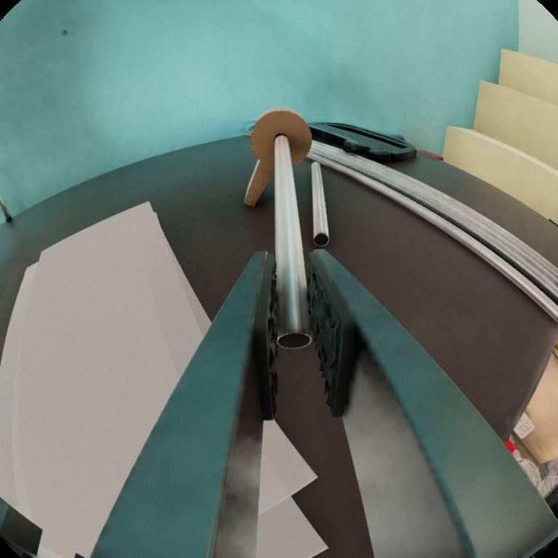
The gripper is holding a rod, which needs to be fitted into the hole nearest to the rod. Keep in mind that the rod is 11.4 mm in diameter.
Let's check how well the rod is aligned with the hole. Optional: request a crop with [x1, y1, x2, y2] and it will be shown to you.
[230, 90, 330, 190]
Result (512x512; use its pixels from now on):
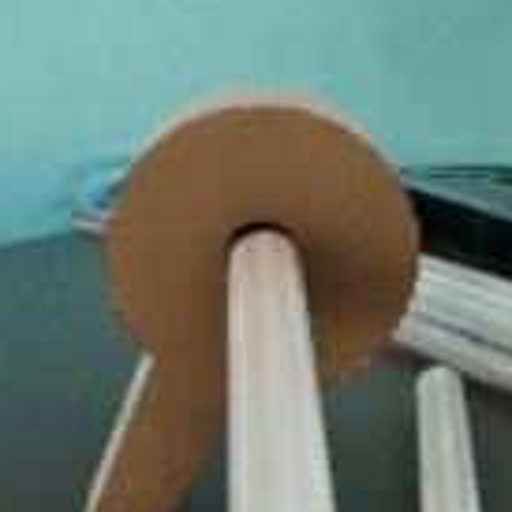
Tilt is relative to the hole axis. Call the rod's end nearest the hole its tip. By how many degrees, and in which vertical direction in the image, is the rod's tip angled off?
7° up
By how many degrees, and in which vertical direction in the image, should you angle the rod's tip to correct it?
7° down
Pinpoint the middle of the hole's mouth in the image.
x=261, y=256
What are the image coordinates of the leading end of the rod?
x=264, y=262
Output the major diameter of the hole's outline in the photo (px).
76 px
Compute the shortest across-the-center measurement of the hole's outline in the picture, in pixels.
69 px
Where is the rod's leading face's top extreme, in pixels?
x=264, y=230
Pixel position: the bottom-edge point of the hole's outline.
x=261, y=291
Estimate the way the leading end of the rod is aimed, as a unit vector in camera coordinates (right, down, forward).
[-0.02, -0.76, 0.65]
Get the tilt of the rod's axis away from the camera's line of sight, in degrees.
20 degrees
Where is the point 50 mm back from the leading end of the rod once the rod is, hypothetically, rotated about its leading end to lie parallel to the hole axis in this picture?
x=270, y=342
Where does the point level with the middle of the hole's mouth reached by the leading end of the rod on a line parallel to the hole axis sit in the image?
x=263, y=257
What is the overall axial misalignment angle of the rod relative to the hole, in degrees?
7 degrees
